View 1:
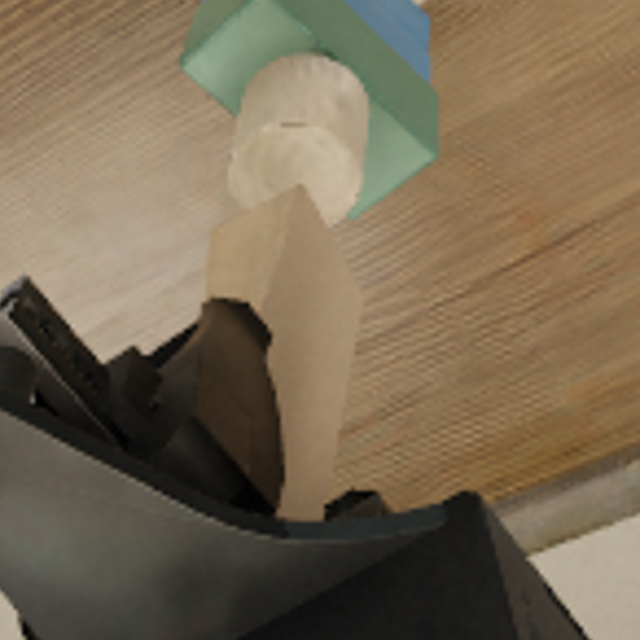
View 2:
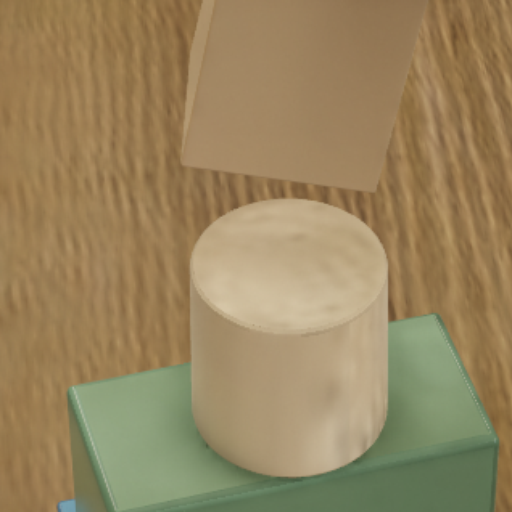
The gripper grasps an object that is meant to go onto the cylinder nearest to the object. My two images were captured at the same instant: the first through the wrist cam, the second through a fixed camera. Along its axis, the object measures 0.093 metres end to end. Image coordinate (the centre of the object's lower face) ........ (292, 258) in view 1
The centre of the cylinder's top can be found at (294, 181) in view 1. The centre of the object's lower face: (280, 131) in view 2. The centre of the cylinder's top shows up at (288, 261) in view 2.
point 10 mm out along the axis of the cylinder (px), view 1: (289, 208)
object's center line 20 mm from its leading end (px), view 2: (305, 35)
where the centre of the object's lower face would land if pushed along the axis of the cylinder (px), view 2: (281, 270)
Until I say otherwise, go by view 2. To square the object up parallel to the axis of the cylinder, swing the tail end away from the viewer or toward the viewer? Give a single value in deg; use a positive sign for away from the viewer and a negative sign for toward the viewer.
+8
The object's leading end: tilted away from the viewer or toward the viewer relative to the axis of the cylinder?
away
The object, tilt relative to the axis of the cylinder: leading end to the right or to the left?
left
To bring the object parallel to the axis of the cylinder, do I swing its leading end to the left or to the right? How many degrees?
right, 10 degrees
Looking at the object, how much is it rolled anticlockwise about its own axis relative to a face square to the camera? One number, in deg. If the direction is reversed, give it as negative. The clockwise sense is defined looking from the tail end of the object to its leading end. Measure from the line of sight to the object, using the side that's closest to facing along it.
+9
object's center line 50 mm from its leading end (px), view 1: (276, 391)
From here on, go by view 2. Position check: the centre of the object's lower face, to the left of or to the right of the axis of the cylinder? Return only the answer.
left
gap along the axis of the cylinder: 26.8 mm
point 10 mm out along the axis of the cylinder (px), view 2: (288, 211)
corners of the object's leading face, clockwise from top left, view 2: (186, 68), (377, 94), (375, 194), (179, 168)
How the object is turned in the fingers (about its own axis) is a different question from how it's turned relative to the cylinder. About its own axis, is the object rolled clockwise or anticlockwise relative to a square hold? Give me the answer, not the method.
clockwise
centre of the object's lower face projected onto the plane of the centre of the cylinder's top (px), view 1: (303, 182)
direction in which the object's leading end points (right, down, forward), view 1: [0.02, -0.43, 0.90]
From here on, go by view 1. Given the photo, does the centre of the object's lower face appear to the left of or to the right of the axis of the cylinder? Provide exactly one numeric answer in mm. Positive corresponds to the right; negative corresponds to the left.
+2.1
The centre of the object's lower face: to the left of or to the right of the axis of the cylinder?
right
